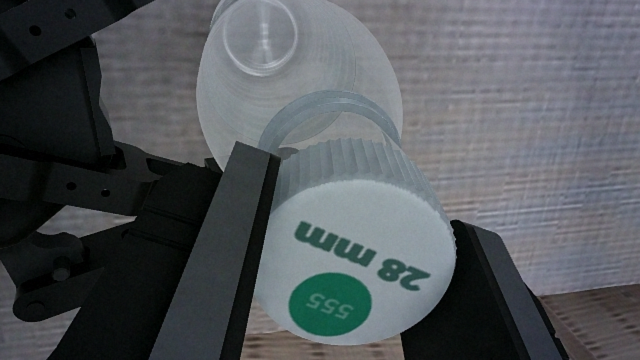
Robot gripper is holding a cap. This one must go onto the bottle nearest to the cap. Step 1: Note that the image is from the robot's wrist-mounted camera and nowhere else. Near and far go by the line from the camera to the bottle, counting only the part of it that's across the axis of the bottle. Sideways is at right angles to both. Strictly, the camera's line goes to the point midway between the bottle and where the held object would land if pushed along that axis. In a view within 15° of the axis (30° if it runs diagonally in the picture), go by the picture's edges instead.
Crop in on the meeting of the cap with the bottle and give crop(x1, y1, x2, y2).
crop(230, 40, 510, 320)
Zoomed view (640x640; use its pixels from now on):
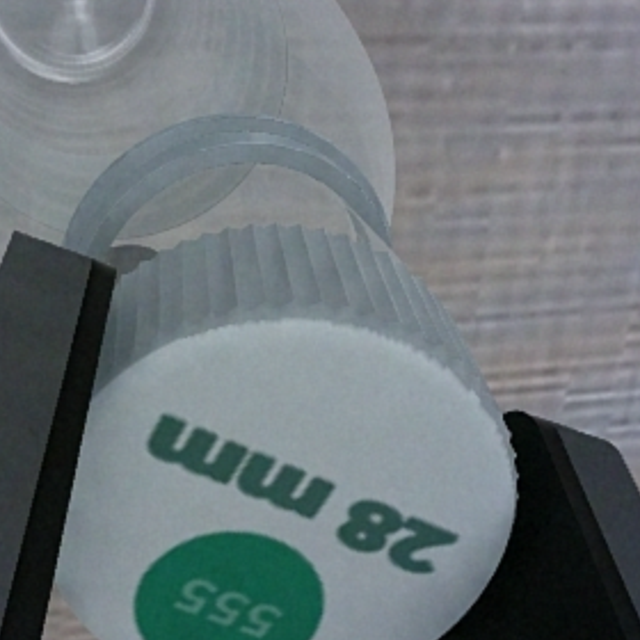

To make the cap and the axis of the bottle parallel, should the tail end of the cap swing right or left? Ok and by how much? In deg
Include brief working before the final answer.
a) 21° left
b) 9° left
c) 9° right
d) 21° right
Leading end at (263, 417)
10 mm back along its center line: (278, 499)
If it were straight, that would be at (301, 495)
The difference has a component of 22.6 px left
At about 15.39 px/mm, that's 22.6 / 15.39 = 1.5 mm
Its tail end leans asin(1.5 / 10) = 9° that way, so its leading end points right
So: c

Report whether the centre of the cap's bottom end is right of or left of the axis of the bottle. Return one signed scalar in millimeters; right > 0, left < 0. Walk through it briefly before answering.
Leading end at (263, 417), bottle at (273, 369)
Gap along the axis ≈ 5.2 mm
Pushed straight on, it lands at (247, 383)
Its miss has a component of 29.6 px left
Scale that way ≈ 12.7 px/mm
Offset = 29.6 / 12.7 = 2.3 mm
So: -2.3

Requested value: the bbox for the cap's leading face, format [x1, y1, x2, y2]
[53, 220, 470, 579]

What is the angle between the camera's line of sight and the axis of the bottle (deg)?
32

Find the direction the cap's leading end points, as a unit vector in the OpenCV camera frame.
[-0.04, -0.44, 0.89]
